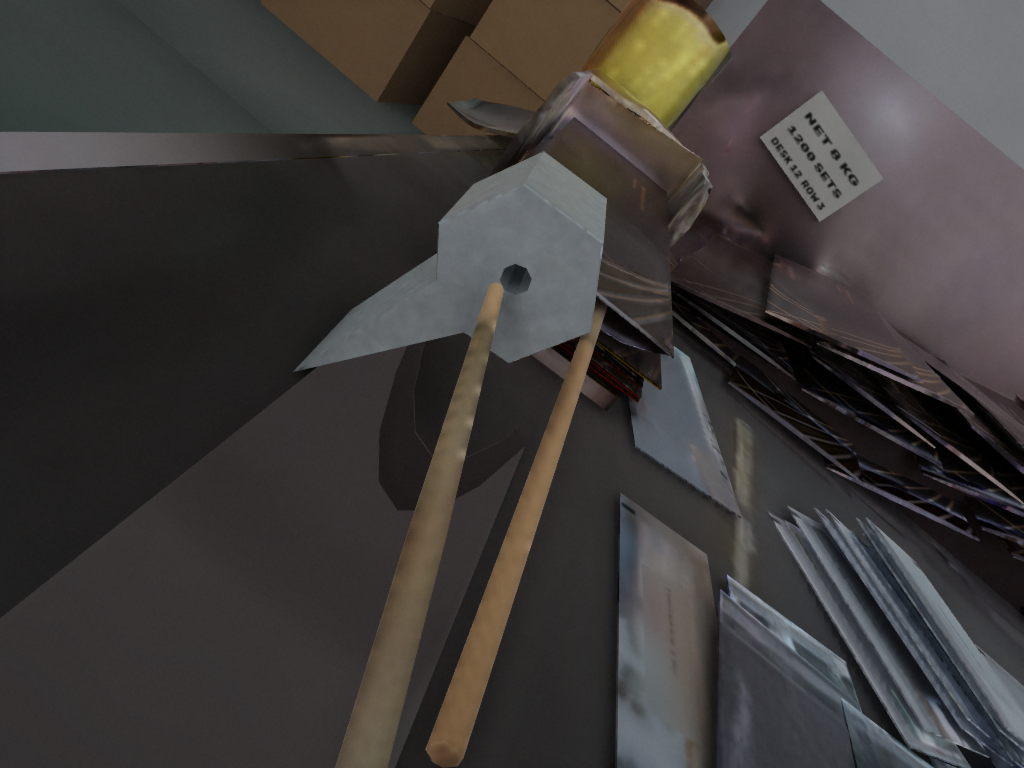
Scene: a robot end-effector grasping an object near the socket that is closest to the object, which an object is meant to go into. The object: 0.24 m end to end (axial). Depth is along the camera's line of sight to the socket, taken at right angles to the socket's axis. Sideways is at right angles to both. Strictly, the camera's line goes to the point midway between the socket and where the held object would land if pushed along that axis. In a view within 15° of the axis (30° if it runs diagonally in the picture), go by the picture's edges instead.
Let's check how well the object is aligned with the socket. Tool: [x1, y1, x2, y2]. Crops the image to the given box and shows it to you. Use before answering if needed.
[430, 230, 590, 390]
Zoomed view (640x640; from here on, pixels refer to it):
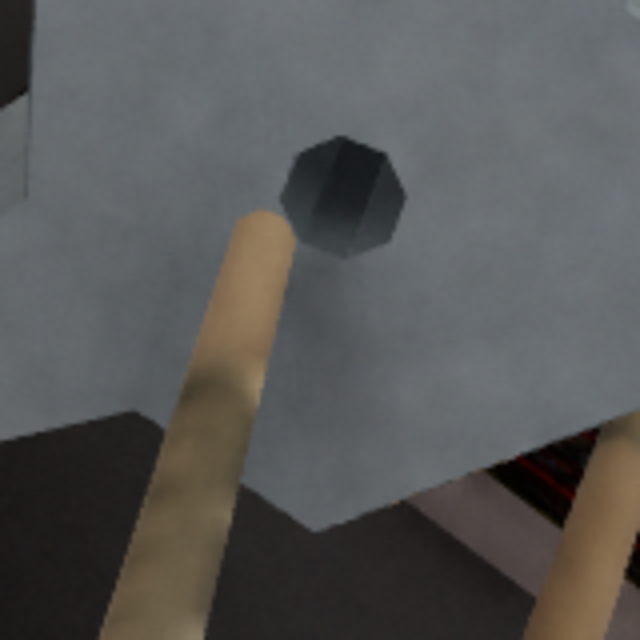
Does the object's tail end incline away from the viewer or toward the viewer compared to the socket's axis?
Away
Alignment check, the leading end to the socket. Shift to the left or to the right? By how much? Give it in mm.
Right, 3 mm
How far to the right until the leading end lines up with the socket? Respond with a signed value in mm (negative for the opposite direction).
+3
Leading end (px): [266, 228]
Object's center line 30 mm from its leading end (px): [155, 623]
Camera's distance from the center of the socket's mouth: 14.8 cm
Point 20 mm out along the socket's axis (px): [285, 339]
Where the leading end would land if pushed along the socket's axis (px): [287, 184]
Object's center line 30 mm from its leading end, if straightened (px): [150, 475]
